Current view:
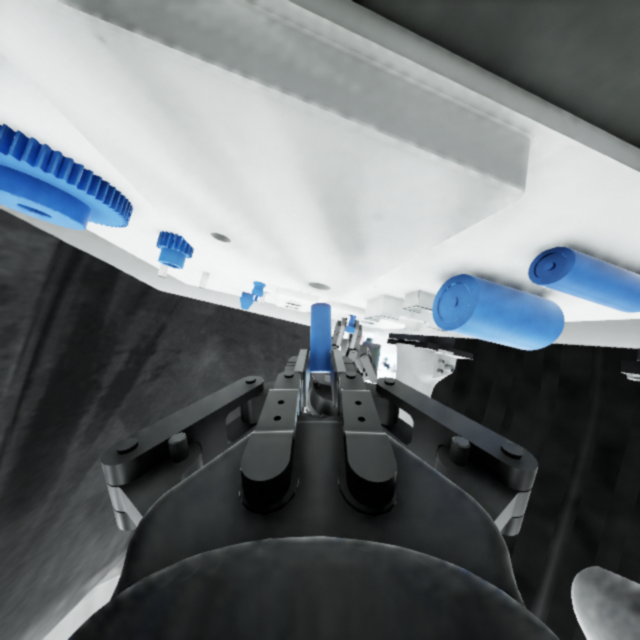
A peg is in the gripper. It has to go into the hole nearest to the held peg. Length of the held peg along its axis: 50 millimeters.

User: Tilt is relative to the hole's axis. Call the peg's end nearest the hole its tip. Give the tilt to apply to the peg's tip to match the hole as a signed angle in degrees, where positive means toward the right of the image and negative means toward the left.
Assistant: +10.6°
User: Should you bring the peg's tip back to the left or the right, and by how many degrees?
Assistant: The right, 10.6°
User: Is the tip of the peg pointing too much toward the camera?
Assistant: No
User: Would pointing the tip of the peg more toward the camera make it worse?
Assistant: No
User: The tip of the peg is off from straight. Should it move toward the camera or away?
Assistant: toward
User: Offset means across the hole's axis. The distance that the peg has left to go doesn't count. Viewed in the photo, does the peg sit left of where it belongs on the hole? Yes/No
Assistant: No
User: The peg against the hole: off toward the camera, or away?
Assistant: away
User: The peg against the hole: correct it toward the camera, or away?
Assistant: toward the camera
